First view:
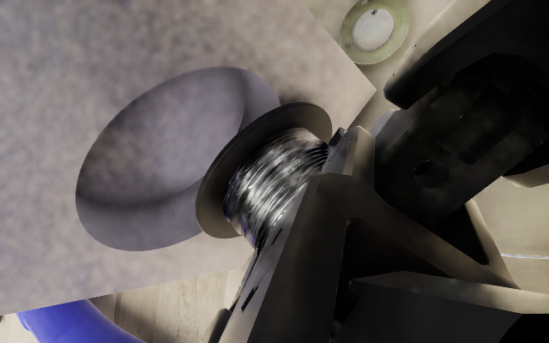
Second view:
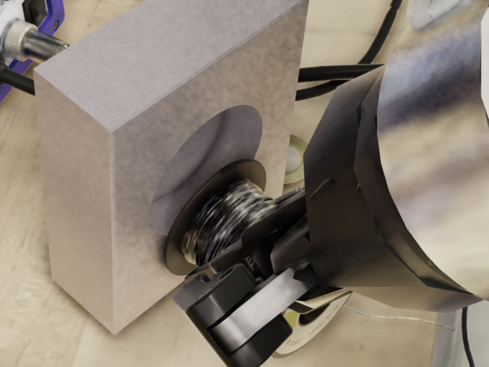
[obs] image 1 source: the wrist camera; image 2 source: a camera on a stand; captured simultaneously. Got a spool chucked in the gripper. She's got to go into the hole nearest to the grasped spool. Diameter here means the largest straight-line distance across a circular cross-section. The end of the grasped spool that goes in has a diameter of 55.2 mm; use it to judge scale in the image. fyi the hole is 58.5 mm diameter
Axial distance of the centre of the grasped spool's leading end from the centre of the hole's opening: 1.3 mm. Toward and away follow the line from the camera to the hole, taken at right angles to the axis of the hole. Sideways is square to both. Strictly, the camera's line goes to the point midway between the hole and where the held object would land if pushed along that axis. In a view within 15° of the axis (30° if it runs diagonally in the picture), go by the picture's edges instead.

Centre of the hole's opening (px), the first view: (197, 170)
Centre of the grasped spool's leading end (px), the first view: (268, 174)
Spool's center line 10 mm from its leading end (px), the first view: (287, 193)
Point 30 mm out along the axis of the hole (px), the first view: (268, 253)
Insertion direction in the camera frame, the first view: [-0.63, -0.61, 0.48]
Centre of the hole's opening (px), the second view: (207, 171)
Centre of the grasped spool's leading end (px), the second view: (214, 216)
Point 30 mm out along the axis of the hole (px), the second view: (266, 218)
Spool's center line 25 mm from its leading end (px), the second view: (260, 254)
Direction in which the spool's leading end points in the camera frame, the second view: [-0.71, -0.56, 0.41]
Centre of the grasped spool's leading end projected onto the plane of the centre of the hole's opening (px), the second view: (211, 214)
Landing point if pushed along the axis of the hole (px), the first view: (265, 171)
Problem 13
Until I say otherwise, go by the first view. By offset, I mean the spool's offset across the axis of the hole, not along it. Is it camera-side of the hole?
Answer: No.
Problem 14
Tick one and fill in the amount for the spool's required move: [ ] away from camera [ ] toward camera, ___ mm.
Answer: Toward camera, 25.2 mm
